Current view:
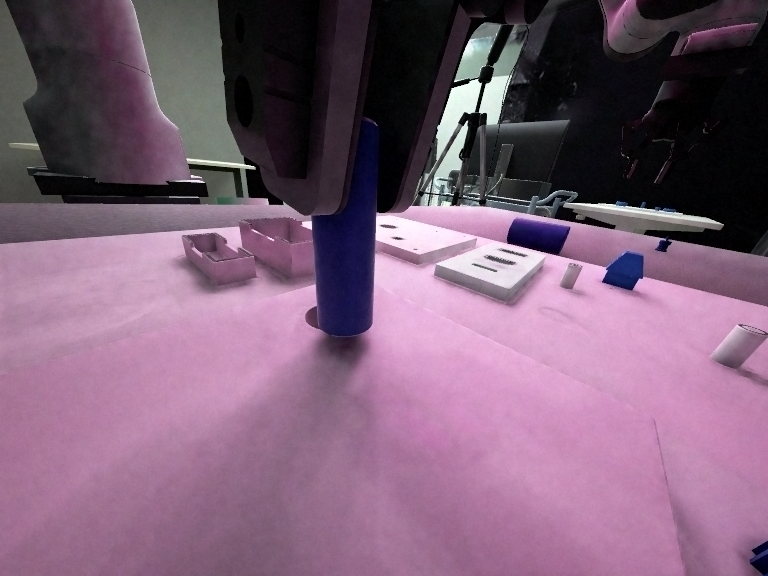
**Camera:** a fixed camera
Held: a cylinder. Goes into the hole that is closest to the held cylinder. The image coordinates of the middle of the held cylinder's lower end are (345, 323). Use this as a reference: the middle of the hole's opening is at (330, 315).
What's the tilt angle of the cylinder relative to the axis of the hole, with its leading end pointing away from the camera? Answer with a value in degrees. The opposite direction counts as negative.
-4

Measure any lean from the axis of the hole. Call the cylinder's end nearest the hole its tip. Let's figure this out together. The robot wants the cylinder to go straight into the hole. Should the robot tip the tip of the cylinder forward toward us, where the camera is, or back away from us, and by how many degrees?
Back away from us, 4 degrees.

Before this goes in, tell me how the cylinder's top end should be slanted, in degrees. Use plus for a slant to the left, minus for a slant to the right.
-3°

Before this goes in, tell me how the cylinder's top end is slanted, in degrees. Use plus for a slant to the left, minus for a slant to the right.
+3°

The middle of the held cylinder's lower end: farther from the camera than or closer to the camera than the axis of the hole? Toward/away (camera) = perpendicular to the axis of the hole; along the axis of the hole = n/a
Closer

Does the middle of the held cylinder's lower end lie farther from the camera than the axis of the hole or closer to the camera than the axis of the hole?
Closer

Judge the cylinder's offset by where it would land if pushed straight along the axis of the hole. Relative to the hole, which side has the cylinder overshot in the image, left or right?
Right

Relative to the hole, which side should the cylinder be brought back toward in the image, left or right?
Left
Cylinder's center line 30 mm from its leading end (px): (344, 214)
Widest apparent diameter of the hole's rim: 50 px
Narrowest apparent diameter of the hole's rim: 26 px
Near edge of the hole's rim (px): (329, 330)
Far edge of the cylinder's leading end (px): (345, 311)
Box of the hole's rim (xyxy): [305, 303, 355, 329]
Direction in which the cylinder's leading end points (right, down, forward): [-0.05, 0.93, 0.37]
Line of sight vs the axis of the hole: 58°
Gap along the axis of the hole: 4.1 mm
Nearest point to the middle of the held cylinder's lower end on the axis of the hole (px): (331, 304)
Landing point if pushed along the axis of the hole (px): (345, 335)
